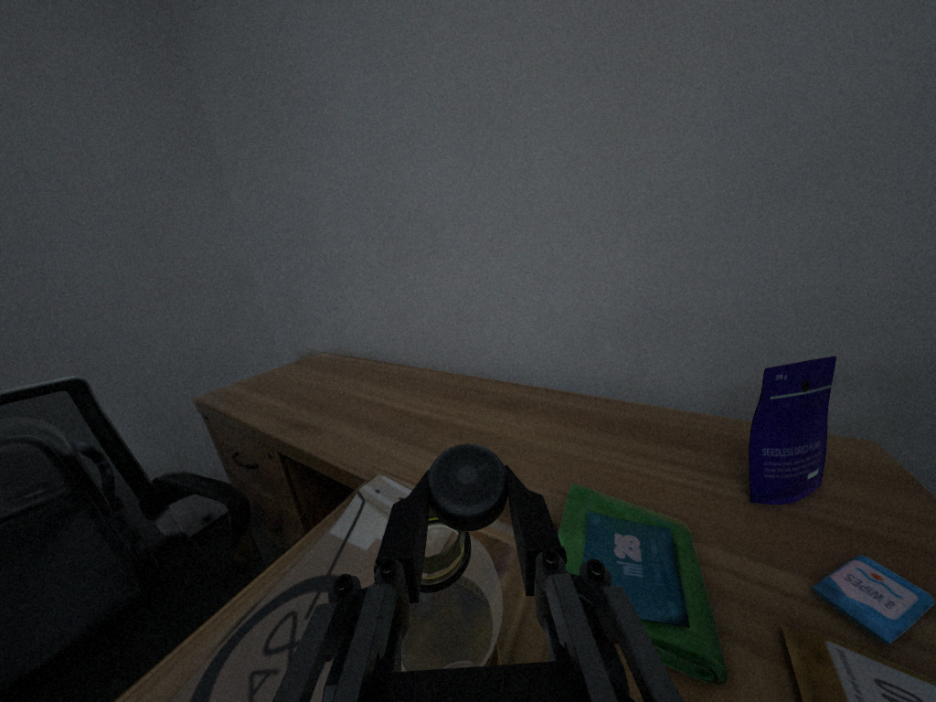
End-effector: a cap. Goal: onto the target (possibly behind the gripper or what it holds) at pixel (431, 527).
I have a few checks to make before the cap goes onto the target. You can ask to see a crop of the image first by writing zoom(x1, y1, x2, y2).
zoom(350, 440, 580, 670)
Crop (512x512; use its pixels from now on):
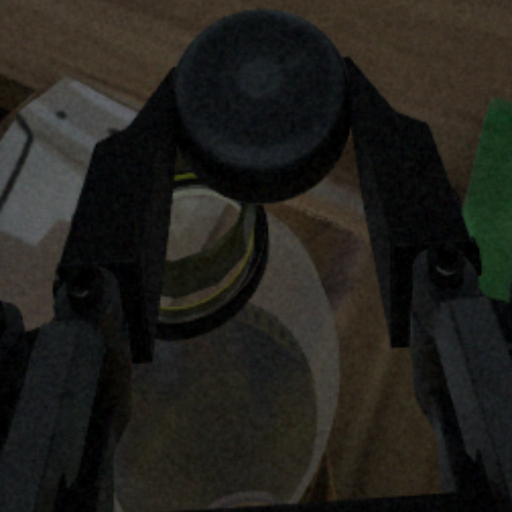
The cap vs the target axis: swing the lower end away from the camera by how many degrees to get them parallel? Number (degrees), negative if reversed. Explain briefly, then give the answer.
If it were straight, the cap would be seen about 46° from end-on
It's seen about 29° from end-on
Its back end leans 46 - 29 = 17° towards the camera, so its lower end points away from the camera
Answer: -17
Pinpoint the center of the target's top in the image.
(180, 194)
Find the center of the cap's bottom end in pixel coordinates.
(262, 109)
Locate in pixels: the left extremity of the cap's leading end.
(174, 127)
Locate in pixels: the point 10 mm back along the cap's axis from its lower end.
(260, 86)
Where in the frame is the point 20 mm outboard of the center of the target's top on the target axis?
(169, 130)
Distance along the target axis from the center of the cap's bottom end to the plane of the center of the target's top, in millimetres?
23.1 mm
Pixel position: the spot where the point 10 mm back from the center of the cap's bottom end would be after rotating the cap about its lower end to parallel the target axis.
(258, 75)
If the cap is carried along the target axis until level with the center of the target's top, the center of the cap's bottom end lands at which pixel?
(269, 184)
